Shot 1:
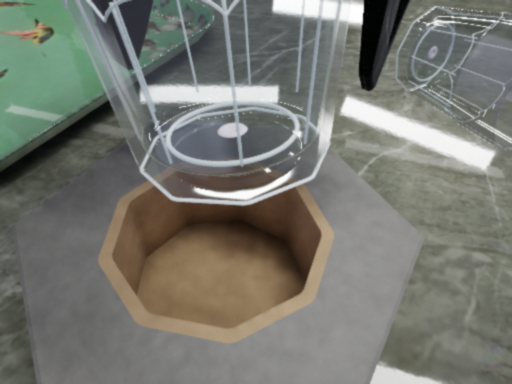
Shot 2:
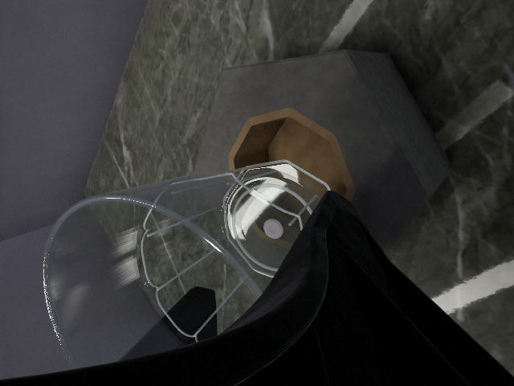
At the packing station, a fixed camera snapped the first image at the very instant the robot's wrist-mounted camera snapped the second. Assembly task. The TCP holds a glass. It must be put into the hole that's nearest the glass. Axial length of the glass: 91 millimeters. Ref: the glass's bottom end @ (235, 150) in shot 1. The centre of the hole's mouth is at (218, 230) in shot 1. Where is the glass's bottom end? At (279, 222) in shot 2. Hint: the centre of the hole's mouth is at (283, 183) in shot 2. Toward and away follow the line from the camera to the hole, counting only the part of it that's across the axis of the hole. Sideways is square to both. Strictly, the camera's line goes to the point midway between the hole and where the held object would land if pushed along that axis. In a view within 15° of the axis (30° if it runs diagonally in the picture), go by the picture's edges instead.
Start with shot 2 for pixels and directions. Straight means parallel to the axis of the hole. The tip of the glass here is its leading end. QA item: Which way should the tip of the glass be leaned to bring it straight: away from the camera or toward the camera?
The tip should be leaned 10° toward the camera.
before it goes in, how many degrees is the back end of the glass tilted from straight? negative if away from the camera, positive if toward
+10°
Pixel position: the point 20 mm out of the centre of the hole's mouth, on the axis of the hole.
(261, 193)
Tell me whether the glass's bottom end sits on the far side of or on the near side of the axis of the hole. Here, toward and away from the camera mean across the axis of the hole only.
Near side
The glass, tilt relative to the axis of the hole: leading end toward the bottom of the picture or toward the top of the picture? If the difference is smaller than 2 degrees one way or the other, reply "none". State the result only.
Up
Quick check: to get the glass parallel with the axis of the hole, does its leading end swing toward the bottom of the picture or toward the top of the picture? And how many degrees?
5 degrees down
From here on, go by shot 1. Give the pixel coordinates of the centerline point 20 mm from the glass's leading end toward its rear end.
(228, 95)
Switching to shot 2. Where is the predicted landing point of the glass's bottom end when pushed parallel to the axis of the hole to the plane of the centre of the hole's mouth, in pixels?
(303, 208)
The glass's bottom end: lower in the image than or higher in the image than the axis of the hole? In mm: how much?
17 mm lower
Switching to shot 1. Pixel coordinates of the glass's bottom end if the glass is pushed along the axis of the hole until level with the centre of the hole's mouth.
(236, 197)
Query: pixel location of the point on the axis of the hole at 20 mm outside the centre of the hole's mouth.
(215, 191)
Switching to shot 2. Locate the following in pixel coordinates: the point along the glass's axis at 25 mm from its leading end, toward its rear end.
(257, 243)
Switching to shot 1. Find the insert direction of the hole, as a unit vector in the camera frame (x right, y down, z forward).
[-0.02, 0.70, 0.71]
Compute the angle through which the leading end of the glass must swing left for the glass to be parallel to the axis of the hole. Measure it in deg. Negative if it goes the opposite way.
5
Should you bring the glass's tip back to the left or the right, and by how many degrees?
The left, 5°
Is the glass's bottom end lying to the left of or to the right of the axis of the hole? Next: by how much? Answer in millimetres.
7 mm right
